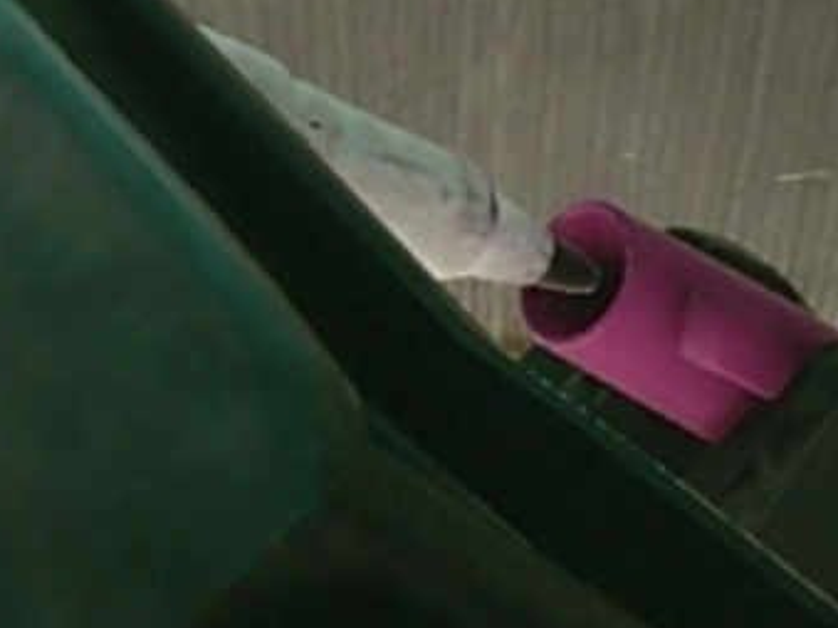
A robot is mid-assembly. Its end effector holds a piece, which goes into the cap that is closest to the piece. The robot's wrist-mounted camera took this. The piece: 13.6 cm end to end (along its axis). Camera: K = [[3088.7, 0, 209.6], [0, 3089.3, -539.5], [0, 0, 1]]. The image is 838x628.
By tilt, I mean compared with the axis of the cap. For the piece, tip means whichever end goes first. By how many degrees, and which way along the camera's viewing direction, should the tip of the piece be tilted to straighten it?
8° toward the camera
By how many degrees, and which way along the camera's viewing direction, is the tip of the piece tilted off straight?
8° away from the camera
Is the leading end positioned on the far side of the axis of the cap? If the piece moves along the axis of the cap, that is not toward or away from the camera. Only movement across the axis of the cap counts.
No
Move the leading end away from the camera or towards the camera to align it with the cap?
Away
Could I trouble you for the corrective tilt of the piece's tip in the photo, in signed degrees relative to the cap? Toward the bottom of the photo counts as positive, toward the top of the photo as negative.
+5°
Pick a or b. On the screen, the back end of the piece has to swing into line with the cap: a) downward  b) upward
b
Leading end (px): (593, 279)
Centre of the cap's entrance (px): (574, 272)
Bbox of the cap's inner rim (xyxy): [525, 210, 625, 334]
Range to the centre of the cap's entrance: 22.4 cm
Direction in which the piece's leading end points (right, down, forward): [0.67, 0.41, 0.62]
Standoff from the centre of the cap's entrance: 1 mm
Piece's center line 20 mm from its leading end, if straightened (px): (393, 165)
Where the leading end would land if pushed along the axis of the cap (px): (607, 287)
